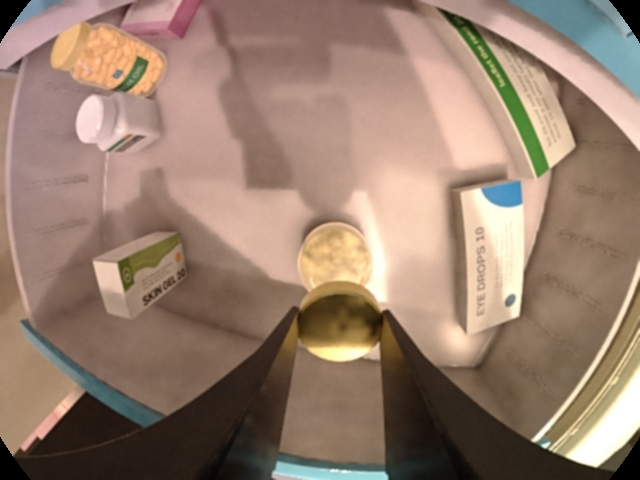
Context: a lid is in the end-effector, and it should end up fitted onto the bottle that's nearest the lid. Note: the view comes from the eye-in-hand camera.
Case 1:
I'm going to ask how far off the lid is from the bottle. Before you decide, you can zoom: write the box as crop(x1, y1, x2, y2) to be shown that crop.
crop(280, 200, 430, 350)
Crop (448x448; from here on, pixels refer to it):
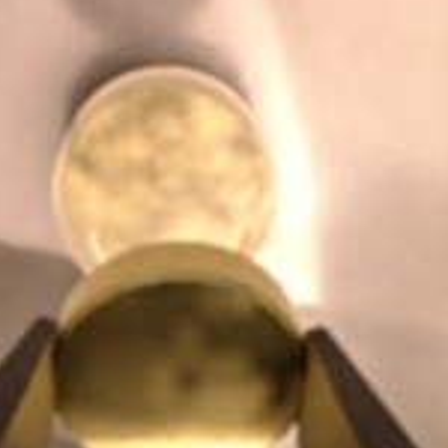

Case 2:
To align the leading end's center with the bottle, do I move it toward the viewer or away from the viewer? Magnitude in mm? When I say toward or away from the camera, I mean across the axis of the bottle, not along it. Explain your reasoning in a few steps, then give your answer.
Leading end at (179, 350), bottle at (165, 245)
Gap along the axis ≈ 28.2 mm
Pushed straight on, it lands at (177, 269)
Its miss has a component of 24.0 px away from the viewer
Scale that way ≈ 4.96 px/mm
Offset = 24.0 / 4.96 = 4.8 mm
Final answer: 4.8 mm toward

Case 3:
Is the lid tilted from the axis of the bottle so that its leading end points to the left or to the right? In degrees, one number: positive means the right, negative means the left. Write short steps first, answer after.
Leading end at (179, 350)
10 mm back along its center line: (179, 389)
If it were straight, that would be at (179, 388)
The difference has a component of 0.6 px to the left
At about 7.22 px/mm, that's 0.6 / 7.22 = 0.1 mm
Its back end leans asin(0.1 / 10) = 1° that way, so its leading end points to the right
Final answer: +1
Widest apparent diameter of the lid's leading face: 244 px
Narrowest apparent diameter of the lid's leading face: 201 px
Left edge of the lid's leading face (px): (56, 349)
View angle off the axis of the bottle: 24°
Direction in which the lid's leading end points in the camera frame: [0.07, -0.28, 0.96]
